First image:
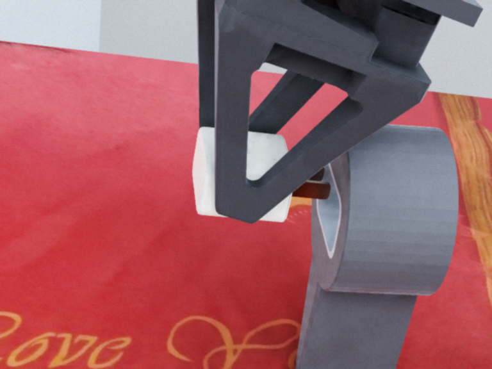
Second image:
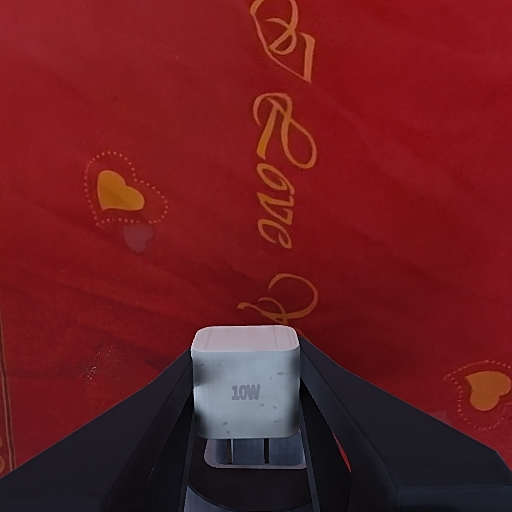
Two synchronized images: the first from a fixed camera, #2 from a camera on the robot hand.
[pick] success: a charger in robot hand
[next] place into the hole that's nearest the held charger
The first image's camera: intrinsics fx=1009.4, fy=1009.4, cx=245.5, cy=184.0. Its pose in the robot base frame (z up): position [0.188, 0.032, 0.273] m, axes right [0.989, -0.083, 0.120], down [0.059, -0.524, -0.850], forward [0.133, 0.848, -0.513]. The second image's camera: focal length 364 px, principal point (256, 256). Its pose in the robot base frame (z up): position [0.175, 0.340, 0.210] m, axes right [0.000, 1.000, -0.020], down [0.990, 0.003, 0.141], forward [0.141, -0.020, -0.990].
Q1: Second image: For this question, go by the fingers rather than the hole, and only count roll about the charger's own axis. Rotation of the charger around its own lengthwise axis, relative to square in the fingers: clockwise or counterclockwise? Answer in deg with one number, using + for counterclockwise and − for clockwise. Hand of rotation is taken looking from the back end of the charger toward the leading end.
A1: -1

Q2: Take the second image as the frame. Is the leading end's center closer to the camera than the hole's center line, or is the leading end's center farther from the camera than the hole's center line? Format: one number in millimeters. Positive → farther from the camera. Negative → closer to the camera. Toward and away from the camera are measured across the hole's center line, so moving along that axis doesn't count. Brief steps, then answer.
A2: The second image: leading end at (248, 459), hole at (259, 445)
The first image: leading end at (326, 182), hole at (328, 205)
Let g be the gap along the axis, d the offset away from the second image's camera, and s the offset to the right in the second image
s ≈ -3.9 mm
In the second image it looks -4.4 mm out along the axis: 0.81 g + 0.58 d + 0.01 s = -4.4
In the first image it looks -8.3 mm across the axis (down is positive): 0.86 d - 0.51 s = -8.3
Solving: g = 3.2 mm, d = -12.0 mm
So: -12.0

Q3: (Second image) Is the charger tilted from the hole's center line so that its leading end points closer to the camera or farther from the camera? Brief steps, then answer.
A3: Leading end at (248, 459)
30 mm back along its center line: (246, 381)
If it were straight, that would be at (248, 379)
The difference has a component of 2.2 px closer to the camera
At about 1.41 px/mm, that's 2.2 / 1.41 = 1.6 mm
Its back end leans asin(1.6 / 30) = 3° that way, so its leading end points farther from the camera
So: farther

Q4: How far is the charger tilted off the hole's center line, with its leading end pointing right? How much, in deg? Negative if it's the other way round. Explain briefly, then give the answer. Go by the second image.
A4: Leading end at (248, 459)
30 mm back along its center line: (246, 381)
If it were straight, that would be at (248, 379)
The difference has a component of 1.4 px left
At about 2.95 px/mm, that's 1.4 / 2.95 = 0.5 mm
Its back end leans asin(0.5 / 30) = 1° that way, so its leading end points right
So: 1
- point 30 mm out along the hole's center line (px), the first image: (247, 200)
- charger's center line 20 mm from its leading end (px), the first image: (271, 176)
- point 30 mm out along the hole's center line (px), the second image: (259, 372)
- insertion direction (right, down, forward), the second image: [0.00, 0.99, 0.14]
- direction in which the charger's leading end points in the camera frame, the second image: [0.02, 0.98, 0.19]
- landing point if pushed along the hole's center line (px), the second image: (248, 467)
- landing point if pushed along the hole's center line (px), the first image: (335, 182)

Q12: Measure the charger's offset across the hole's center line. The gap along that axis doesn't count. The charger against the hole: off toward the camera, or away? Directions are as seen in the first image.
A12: toward the camera

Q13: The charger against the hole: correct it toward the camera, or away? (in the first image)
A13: away
